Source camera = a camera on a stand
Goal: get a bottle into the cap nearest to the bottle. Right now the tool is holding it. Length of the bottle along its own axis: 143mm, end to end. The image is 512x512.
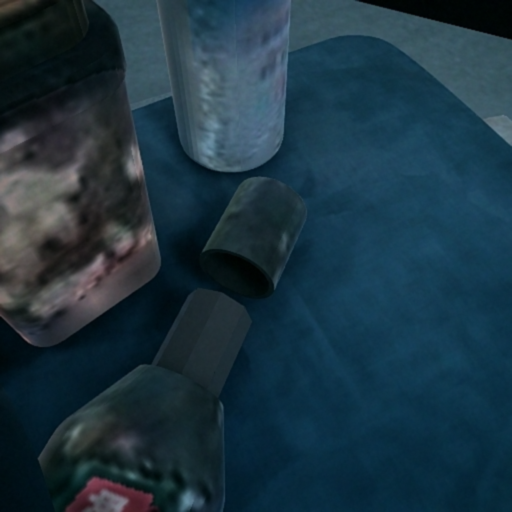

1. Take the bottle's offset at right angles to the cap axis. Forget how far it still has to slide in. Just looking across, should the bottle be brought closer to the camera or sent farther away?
closer
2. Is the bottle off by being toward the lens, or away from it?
Away from the lens, 1.6 mm.
